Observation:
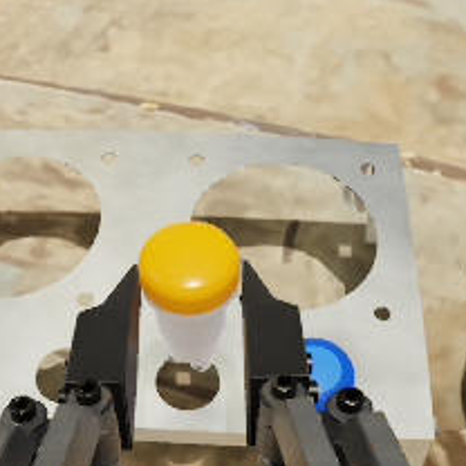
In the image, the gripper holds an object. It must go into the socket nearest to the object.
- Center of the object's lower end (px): (192,353)
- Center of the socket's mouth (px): (187,381)
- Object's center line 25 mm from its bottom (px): (190,307)
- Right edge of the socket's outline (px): (220,380)
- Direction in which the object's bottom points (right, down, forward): [0.02, 0.55, 0.84]
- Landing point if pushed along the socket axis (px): (192,375)
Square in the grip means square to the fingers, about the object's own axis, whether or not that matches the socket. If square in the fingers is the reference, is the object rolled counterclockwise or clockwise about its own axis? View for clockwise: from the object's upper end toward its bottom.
Clockwise
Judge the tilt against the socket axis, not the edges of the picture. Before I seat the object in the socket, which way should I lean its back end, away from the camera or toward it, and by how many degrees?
Toward the camera, by 2 degrees.
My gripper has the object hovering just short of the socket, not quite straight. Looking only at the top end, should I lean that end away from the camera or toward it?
Toward the camera.
